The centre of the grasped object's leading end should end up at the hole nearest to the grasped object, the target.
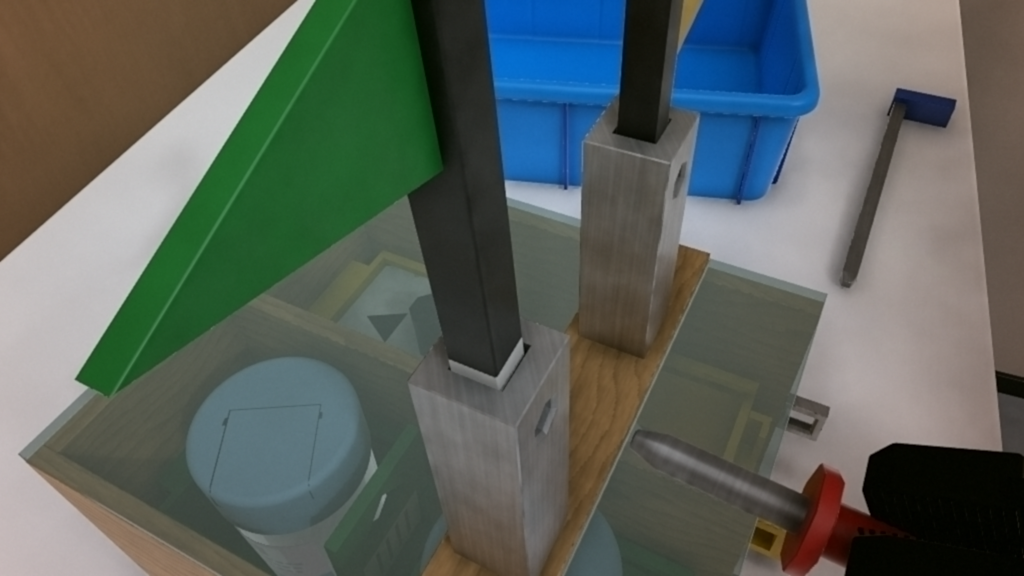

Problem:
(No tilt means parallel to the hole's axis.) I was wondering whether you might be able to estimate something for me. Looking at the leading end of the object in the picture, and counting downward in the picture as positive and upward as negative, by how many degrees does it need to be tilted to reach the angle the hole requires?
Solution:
+3°
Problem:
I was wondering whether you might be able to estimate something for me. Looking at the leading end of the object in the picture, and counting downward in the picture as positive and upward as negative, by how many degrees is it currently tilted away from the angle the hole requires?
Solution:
-3°
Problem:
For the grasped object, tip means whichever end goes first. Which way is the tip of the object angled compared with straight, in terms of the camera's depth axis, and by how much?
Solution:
Toward the camera, 4°
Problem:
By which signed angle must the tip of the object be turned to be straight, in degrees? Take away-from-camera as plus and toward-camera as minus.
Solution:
+4°
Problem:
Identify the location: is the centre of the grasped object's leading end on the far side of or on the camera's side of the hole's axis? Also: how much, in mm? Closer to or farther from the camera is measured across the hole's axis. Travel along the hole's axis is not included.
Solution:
4.3 mm to the camera's side
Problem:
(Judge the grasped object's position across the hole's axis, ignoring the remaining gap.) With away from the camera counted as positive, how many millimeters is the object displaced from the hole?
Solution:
-4.3 mm
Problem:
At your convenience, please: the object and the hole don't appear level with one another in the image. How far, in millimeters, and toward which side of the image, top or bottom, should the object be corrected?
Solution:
Toward the bottom, 2.5 mm
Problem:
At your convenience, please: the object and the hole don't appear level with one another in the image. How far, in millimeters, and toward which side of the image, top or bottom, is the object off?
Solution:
Toward the top, 2.5 mm
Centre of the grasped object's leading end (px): (632, 438)
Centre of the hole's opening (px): (545, 419)
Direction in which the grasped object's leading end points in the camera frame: [-0.89, -0.37, 0.28]
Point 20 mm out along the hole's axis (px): (656, 465)
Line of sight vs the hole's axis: 76°
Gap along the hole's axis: 15.5 mm
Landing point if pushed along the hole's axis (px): (545, 402)
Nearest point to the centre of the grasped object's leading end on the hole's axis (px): (630, 454)
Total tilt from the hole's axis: 5°
